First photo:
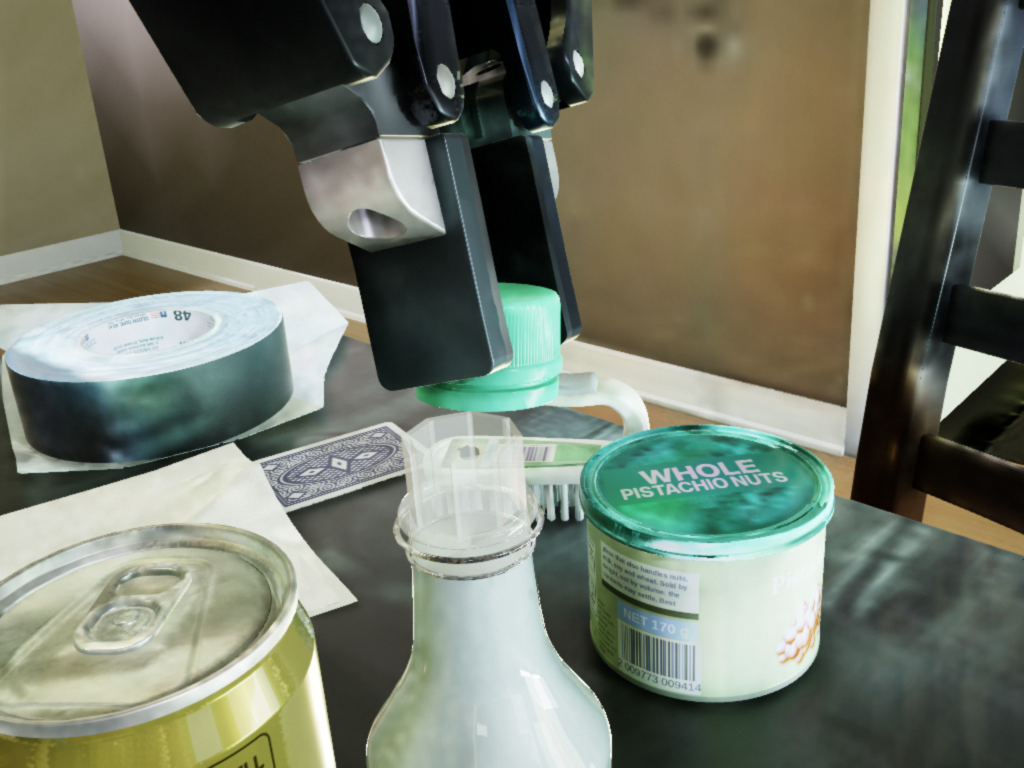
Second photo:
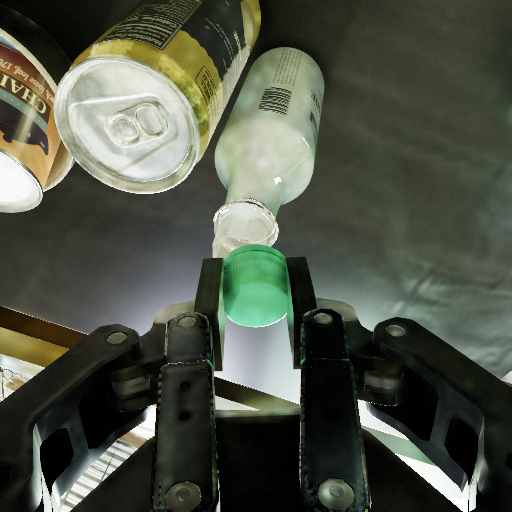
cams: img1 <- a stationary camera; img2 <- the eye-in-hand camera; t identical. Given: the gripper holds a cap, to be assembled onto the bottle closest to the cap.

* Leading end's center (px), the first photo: (487, 394)
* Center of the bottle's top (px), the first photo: (461, 435)
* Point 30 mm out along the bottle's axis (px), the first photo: (446, 267)
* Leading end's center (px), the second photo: (255, 269)
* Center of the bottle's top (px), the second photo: (237, 255)
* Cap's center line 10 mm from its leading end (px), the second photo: (255, 288)
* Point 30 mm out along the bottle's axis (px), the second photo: (221, 314)
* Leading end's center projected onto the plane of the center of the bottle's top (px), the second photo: (257, 260)
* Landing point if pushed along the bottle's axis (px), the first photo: (489, 419)

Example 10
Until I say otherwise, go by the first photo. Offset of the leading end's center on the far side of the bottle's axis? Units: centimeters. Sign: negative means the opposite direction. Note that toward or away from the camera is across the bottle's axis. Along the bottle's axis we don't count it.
0.6

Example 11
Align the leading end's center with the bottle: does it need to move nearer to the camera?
Yes

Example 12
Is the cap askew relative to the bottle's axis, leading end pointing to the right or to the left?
Left

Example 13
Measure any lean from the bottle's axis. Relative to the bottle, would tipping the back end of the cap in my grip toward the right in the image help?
No

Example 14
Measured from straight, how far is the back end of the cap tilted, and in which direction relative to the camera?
9.0°, away from the camera

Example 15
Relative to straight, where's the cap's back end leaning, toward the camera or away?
It's leaning away from the camera.
